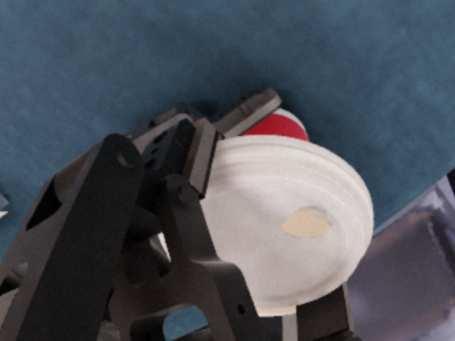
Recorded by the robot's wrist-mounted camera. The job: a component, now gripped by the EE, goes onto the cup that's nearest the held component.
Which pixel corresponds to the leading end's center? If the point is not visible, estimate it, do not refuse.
(264, 226)
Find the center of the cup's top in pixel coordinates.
(263, 268)
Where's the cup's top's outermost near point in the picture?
(266, 200)
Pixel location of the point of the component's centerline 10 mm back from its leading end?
(263, 245)
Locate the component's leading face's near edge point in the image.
(267, 134)
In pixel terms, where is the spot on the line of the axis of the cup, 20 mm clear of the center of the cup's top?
(262, 304)
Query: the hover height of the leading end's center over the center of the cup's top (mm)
5.3
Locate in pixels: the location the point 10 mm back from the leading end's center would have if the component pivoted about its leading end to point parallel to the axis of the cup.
(263, 245)
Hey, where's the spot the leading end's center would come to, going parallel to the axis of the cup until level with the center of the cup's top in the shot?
(264, 217)
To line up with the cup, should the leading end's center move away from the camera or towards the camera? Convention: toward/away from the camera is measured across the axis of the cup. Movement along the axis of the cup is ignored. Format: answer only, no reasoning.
Away
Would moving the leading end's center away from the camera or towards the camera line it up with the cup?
Away
